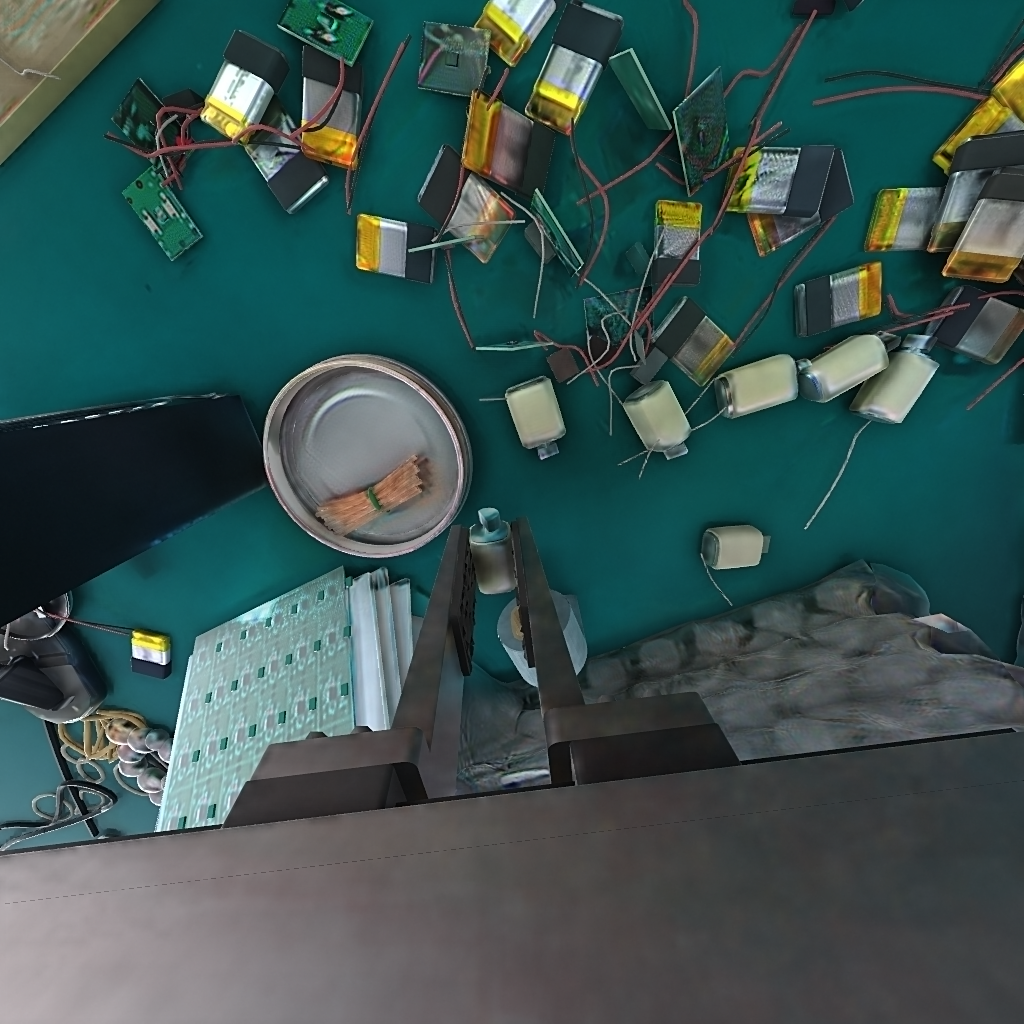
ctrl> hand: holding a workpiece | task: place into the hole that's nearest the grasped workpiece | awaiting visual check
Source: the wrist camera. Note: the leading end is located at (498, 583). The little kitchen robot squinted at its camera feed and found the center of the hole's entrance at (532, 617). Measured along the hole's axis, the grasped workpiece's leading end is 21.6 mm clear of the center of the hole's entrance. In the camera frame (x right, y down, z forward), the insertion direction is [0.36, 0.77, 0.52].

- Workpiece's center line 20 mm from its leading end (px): (491, 542)
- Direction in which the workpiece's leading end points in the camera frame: [0.11, 0.85, 0.52]
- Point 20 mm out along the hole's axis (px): (516, 585)
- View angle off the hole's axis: 44°
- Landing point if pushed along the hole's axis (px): (517, 617)
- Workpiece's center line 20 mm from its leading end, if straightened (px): (478, 546)
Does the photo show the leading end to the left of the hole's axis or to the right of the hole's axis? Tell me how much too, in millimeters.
6 mm left
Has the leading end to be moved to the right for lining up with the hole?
Yes
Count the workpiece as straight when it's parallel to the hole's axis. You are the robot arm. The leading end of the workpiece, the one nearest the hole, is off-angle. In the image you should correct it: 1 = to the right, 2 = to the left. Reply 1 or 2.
1
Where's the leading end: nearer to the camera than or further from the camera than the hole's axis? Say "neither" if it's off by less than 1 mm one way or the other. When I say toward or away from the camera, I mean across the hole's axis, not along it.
Further
